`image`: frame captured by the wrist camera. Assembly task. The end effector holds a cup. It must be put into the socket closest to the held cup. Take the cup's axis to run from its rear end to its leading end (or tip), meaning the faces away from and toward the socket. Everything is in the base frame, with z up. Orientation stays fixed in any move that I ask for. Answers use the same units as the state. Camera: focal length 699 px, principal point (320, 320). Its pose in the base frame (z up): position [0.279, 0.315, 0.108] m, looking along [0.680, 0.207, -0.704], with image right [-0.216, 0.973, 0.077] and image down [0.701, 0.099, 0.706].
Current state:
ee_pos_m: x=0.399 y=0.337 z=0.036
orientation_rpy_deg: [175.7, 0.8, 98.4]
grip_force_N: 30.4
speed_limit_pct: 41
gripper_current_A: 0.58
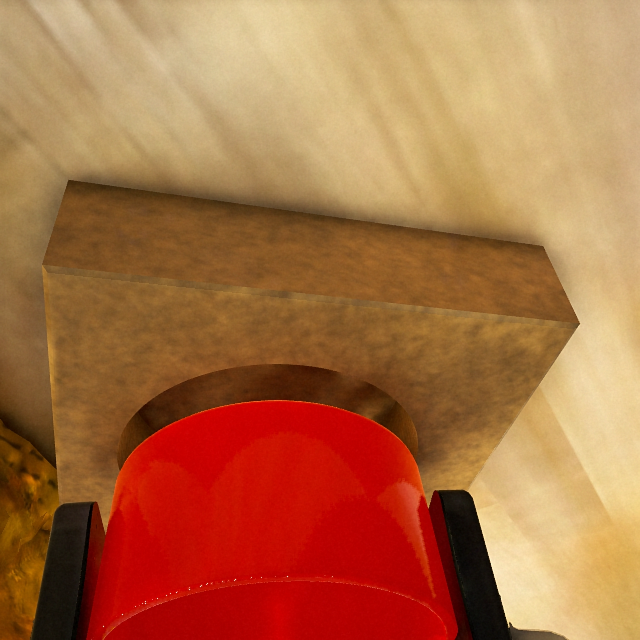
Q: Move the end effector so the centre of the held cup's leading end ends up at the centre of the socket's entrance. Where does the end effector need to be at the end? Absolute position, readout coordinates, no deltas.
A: x=0.399 y=0.337 z=0.030
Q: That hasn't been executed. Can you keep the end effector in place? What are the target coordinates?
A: x=0.399 y=0.337 z=0.036
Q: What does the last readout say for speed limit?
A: 41%
